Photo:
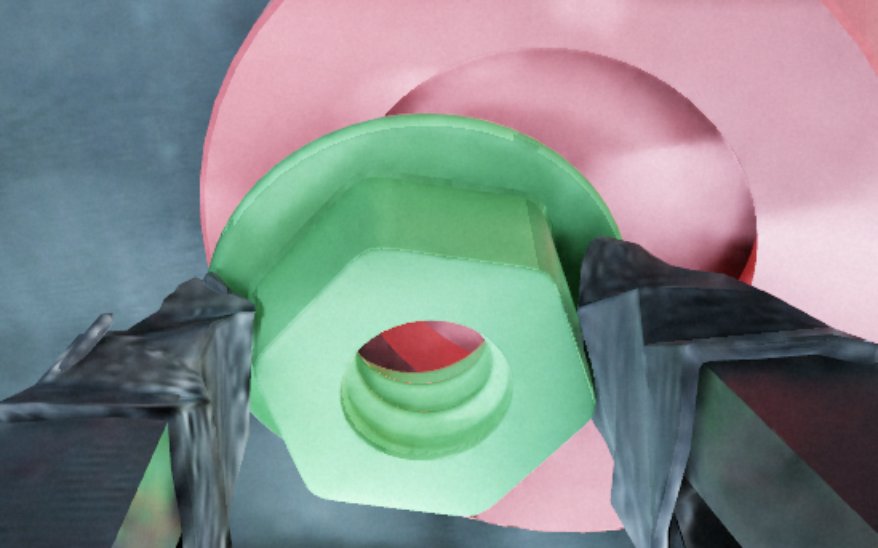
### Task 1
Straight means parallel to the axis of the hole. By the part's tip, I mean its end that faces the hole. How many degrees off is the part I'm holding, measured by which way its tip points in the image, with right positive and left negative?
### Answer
-14°
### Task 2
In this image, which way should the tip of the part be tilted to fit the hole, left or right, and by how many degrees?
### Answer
Right, 14 degrees
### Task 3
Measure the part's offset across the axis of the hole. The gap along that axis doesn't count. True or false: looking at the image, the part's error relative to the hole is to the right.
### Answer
False
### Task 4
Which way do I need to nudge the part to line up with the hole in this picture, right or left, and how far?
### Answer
Right, 9.0 mm
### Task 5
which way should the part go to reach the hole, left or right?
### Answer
right
